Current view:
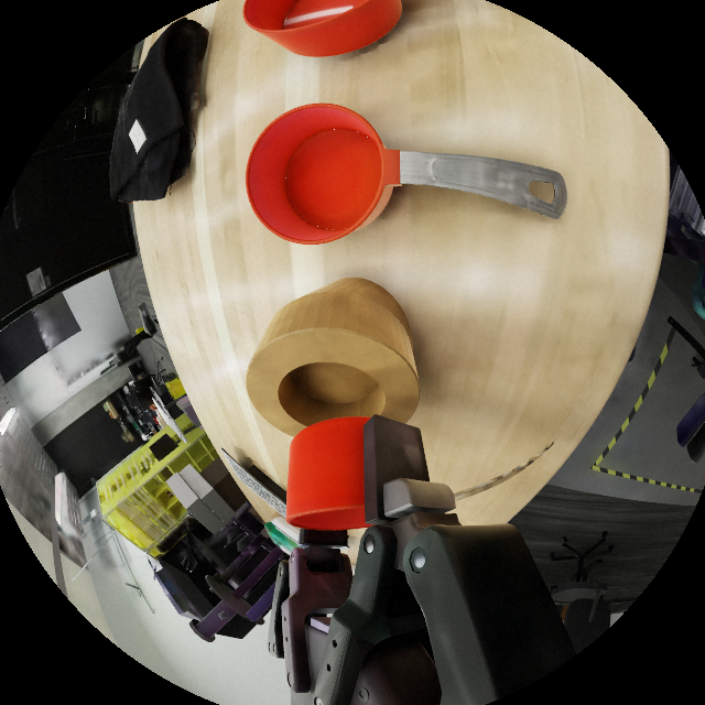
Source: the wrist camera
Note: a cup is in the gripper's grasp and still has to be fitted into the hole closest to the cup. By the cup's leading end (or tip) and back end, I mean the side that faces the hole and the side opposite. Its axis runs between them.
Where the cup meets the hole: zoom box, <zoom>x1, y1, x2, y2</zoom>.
<zoom>190, 310, 460, 580</zoom>
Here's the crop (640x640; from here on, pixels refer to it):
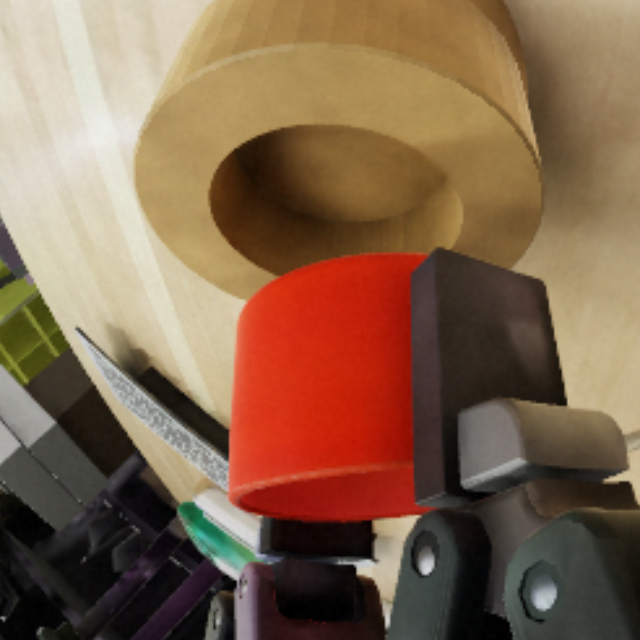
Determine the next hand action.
Tilt the cup's back end 8° left and 4° towards the camera, pivoting on its leading end. Shift the cup 8.8 mm left and 3.8 mm towards the camera. Then guide it straight in.
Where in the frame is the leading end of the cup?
(371, 316)
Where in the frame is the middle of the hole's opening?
(334, 220)
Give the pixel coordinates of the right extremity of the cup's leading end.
(497, 307)
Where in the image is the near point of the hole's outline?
(338, 124)
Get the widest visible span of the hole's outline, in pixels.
254 px
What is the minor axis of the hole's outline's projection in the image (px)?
164 px
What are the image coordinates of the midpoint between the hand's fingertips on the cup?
(387, 335)
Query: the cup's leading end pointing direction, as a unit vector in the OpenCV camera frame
[-0.11, -0.68, 0.72]
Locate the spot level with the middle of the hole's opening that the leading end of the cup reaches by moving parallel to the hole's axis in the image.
(375, 234)
